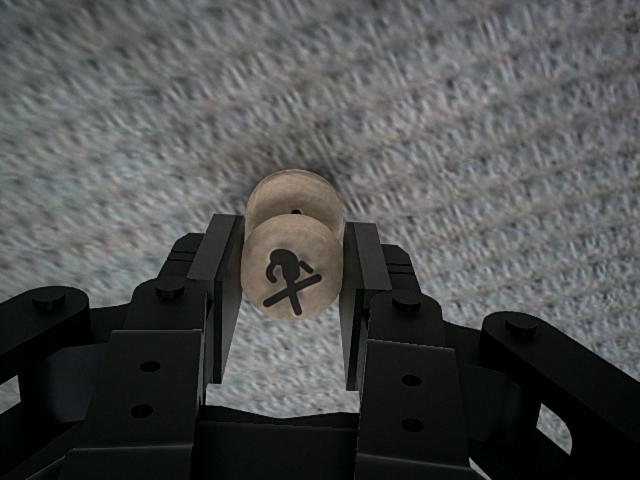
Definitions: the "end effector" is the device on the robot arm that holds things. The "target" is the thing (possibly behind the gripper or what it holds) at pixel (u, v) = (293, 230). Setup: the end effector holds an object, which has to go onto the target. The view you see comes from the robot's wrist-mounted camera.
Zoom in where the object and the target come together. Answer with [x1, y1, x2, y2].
[190, 210, 350, 370]
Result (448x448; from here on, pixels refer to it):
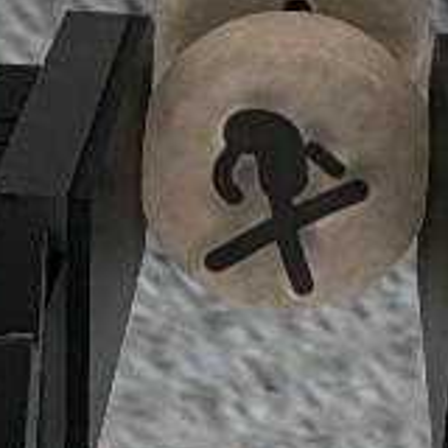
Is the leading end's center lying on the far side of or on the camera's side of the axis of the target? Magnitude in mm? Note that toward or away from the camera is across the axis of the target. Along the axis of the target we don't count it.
0.3 mm to the far side
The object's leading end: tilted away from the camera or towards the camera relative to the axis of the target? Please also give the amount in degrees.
18 deg away
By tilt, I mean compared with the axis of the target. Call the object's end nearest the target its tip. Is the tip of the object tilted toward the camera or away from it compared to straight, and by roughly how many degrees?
Away from the camera, 18°
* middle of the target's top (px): (290, 56)
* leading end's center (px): (288, 135)
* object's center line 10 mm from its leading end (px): (284, 185)
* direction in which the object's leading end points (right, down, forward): [-0.01, -0.38, 0.92]
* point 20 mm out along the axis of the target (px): (278, 210)
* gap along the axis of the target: 10.3 mm
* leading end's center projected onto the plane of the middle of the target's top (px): (294, 59)
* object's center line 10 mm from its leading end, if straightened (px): (282, 216)
